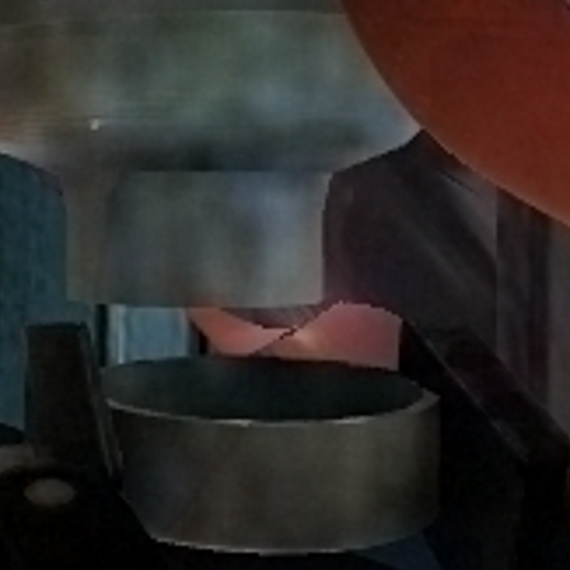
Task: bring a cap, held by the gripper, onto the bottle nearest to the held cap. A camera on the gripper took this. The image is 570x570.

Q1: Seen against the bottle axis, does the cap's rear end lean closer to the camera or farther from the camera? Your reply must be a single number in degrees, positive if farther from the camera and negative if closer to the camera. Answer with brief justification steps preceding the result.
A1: Leading end at (254, 385)
10 mm back along its center line: (254, 474)
If it were straight, that would be at (254, 476)
The difference has a component of 1.2 px farther from the camera
At about 1.71 px/mm, that's 1.2 / 1.71 = 0.7 mm
Its rear end leans asin(0.7 / 10) = 4° that way, so its leading end points closer to the camera
Final answer: 4
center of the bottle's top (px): (194, 298)
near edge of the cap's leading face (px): (258, 425)
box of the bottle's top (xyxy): [69, 290, 322, 308]
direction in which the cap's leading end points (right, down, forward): [-0.01, -1.00, -0.05]
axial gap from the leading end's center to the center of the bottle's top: 8.5 mm
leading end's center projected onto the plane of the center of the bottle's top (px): (253, 308)
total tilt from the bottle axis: 4 degrees
